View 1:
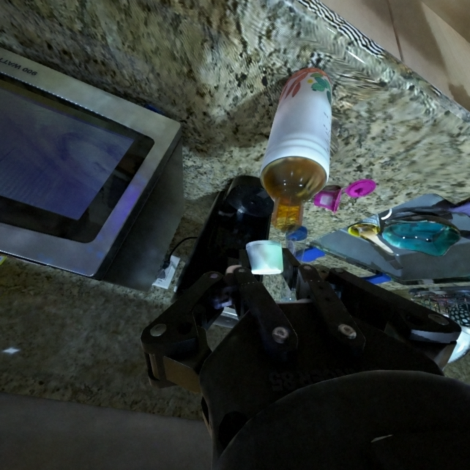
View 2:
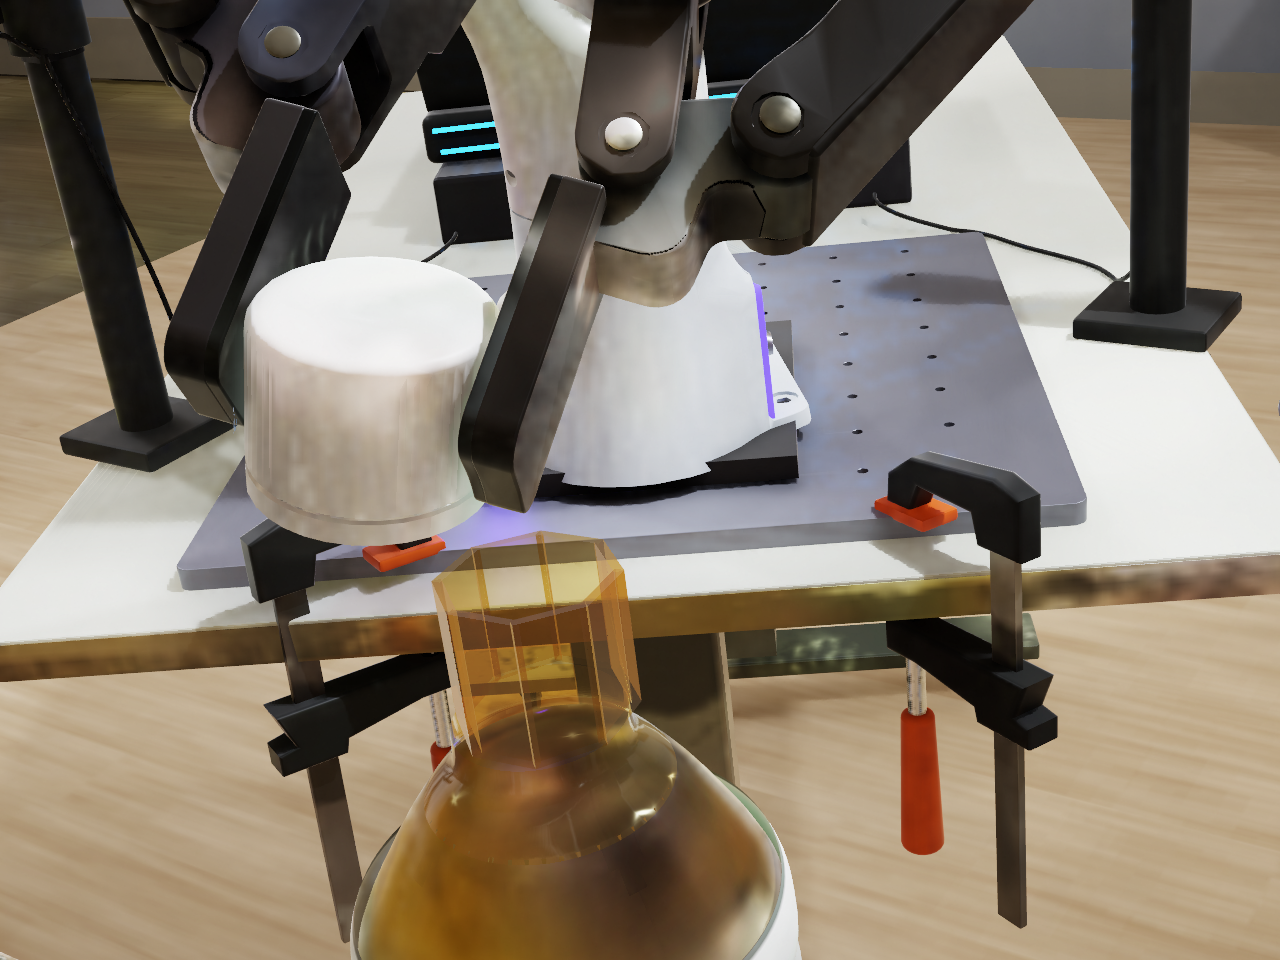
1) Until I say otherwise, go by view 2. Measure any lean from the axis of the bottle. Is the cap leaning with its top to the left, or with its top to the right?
Top to the right
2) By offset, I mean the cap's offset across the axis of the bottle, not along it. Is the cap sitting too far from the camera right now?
No
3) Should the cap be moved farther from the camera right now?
Yes
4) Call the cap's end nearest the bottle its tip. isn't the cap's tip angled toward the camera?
no
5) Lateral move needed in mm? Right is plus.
18 mm
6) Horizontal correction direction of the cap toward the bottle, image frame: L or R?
R
